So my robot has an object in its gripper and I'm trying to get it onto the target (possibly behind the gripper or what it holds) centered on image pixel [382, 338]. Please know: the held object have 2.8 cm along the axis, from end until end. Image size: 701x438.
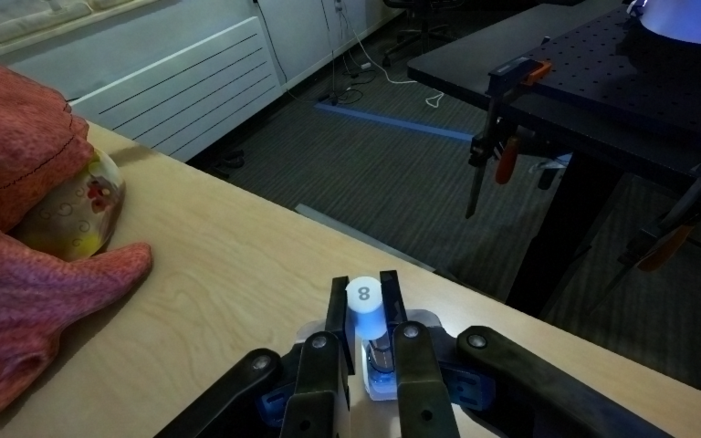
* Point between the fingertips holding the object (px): (366, 290)
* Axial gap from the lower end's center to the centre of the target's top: 12 mm
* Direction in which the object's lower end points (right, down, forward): [0.14, 0.67, 0.73]
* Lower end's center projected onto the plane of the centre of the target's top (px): (372, 331)
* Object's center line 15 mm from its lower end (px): (367, 307)
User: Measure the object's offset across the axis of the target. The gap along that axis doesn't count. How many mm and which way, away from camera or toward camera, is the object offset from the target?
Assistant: 5 mm away from the camera.
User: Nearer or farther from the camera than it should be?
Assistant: farther
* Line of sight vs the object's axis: 24°
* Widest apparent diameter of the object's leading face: 37 px
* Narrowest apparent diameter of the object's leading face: 35 px
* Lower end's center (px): (370, 321)
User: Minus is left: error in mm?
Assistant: -4 mm
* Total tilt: 0°
